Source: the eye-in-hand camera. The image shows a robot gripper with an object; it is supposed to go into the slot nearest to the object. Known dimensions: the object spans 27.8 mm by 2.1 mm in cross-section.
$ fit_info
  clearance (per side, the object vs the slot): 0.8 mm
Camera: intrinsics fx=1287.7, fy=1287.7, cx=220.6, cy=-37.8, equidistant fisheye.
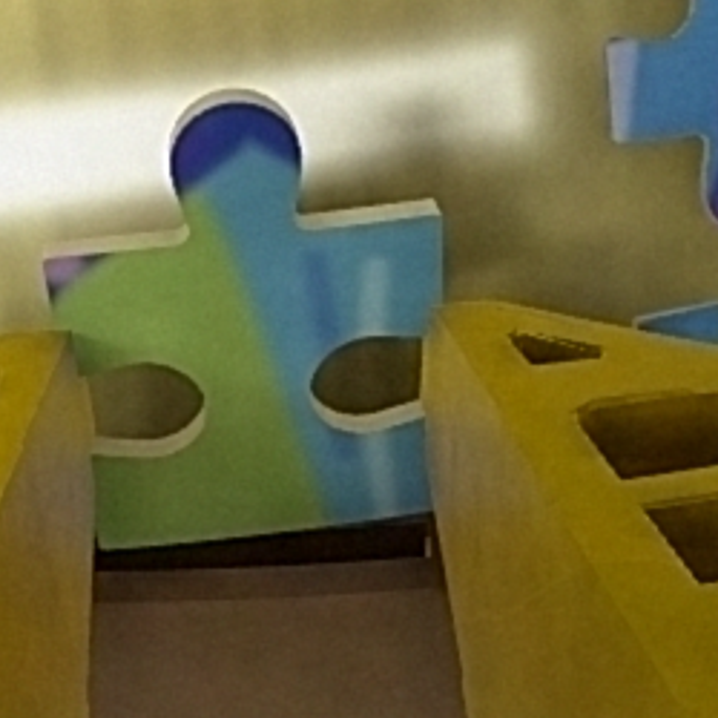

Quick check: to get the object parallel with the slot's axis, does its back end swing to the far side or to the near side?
near side
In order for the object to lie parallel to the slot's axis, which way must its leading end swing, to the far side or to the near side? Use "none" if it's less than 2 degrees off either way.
far side
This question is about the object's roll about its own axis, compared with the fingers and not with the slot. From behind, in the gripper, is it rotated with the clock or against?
against
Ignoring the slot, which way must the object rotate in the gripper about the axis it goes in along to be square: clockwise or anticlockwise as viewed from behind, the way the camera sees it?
clockwise
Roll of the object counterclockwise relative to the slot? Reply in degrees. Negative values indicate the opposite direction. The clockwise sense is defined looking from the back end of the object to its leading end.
6
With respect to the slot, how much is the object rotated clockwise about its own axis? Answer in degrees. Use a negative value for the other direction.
-6
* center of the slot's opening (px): (251, 550)
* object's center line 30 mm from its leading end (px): (240, 220)
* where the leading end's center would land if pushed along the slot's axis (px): (272, 548)
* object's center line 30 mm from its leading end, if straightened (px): (238, 245)
